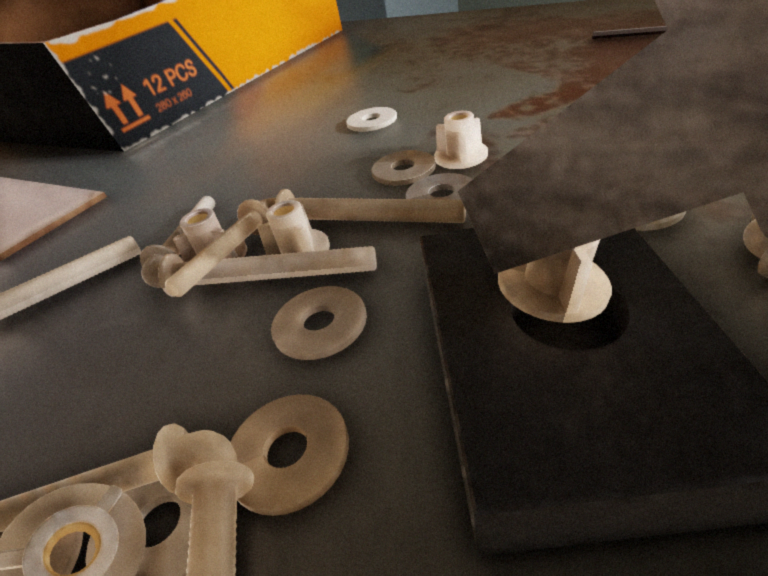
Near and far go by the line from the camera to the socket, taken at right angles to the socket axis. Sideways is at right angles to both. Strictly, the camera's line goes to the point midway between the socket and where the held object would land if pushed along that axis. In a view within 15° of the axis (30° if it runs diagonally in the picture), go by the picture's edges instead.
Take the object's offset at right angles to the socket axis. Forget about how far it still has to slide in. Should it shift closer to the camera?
Yes
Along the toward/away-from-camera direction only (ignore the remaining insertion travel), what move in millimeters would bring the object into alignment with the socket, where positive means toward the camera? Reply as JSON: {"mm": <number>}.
{"mm": 2.3}
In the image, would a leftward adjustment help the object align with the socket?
No
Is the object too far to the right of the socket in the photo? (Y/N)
N
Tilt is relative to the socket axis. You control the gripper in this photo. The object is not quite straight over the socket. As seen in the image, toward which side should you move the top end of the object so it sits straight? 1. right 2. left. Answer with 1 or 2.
2
